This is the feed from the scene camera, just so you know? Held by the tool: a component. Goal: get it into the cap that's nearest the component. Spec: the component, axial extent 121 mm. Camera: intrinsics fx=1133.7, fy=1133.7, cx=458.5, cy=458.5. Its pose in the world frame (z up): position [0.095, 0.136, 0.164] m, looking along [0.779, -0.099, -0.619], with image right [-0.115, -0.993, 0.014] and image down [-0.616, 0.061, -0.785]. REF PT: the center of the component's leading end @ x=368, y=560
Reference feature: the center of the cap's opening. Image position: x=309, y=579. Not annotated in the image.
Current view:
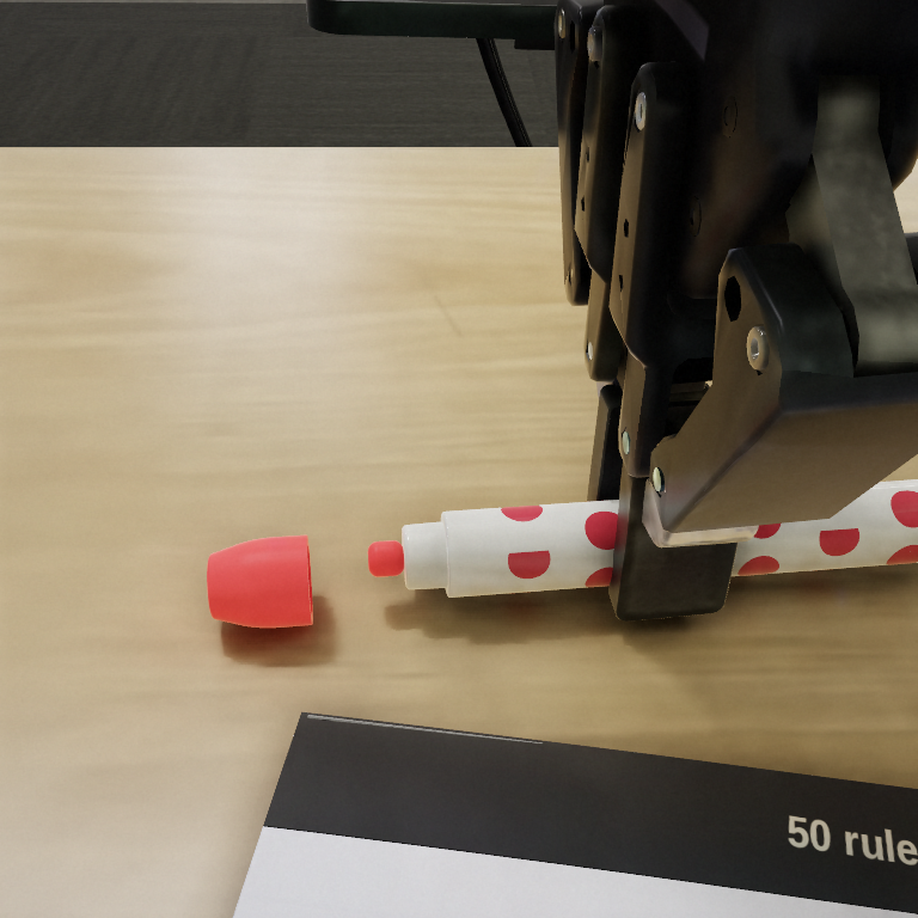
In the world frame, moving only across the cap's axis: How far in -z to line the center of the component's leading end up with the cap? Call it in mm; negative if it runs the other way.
1.9
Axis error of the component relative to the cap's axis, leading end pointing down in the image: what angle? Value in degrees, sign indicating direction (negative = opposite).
0
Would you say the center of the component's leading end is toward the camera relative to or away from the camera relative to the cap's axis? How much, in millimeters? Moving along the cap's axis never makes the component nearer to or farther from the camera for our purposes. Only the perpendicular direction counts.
Hard to tell from this view: somewhere between 5.0 mm toward and 21.0 mm away. I'd look again from closer, or from another side.
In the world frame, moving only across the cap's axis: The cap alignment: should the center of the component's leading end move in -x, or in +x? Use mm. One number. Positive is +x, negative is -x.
-2.4
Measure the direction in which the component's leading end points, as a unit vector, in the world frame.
[0.00, 1.00, -0.01]
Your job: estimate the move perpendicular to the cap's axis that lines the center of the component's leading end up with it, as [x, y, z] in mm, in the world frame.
[-2.4, 0.0, -1.9]
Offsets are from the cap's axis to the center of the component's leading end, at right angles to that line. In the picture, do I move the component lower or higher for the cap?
Move it lower in the picture.
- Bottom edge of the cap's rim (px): x=311, y=614
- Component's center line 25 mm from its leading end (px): x=494, y=551
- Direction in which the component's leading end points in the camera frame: [-0.99, 0.06, -0.09]
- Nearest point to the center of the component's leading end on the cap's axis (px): x=369, y=575
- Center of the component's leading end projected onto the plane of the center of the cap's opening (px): x=309, y=564
